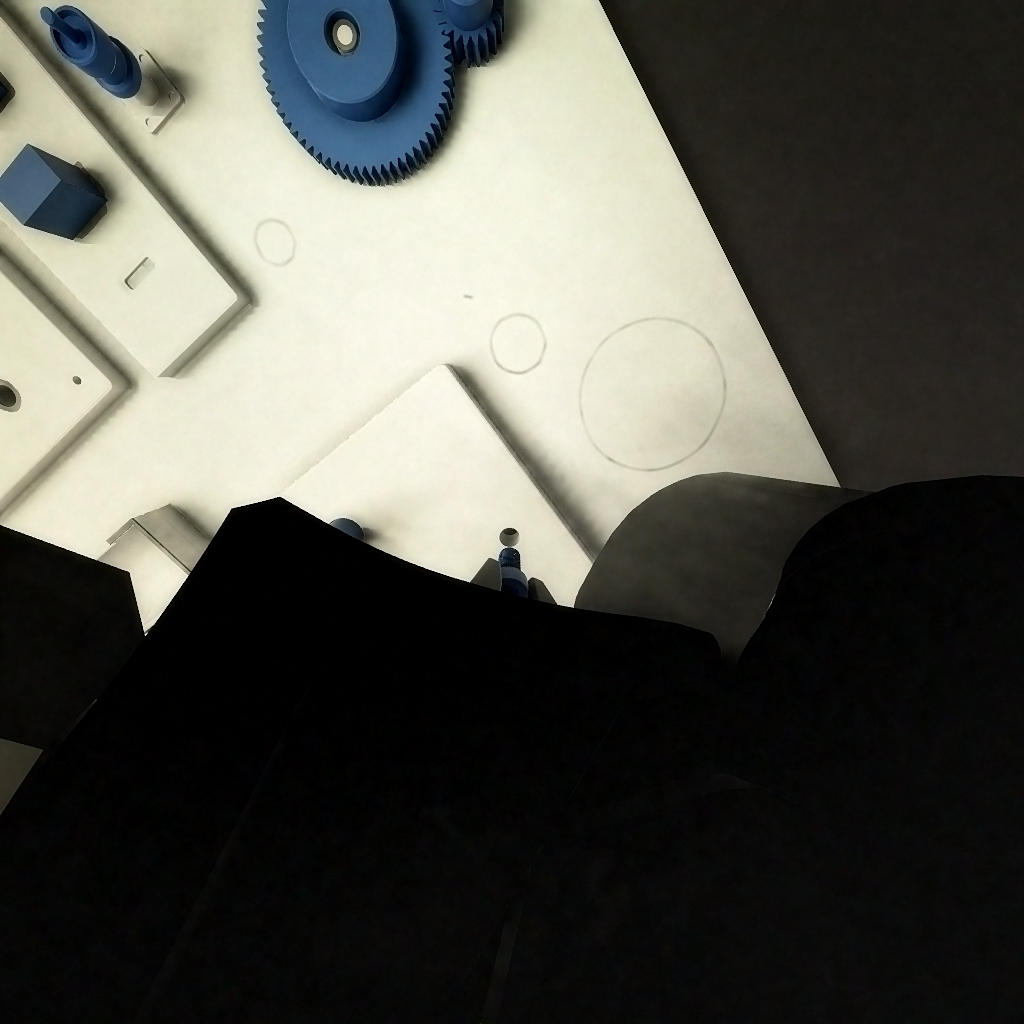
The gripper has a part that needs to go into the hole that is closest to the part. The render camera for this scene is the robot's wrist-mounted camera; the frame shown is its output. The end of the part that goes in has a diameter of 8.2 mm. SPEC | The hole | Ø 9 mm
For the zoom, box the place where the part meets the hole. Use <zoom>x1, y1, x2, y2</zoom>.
<zoom>440, 490, 560, 610</zoom>
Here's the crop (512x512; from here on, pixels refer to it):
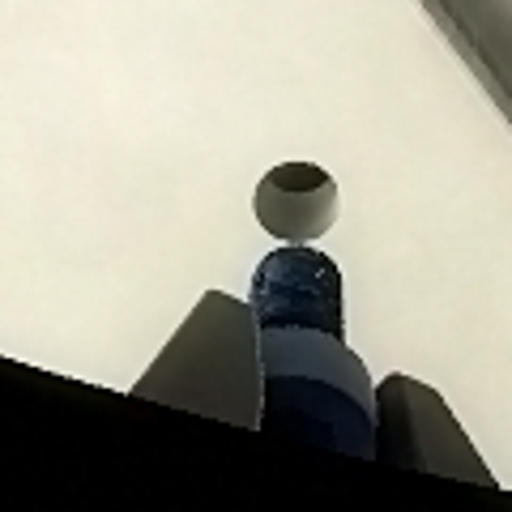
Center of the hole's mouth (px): (297, 202)
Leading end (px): (296, 283)
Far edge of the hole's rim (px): (297, 242)
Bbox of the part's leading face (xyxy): [251, 241, 342, 324]
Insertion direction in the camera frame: [0.00, -0.32, 0.95]
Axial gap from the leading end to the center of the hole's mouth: 27.3 mm
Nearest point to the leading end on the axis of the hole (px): (296, 317)
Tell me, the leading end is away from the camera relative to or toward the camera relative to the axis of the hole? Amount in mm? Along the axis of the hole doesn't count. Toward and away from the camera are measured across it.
3.4 mm toward
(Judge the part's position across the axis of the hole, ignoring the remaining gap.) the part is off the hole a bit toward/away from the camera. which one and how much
toward, 3.4 mm
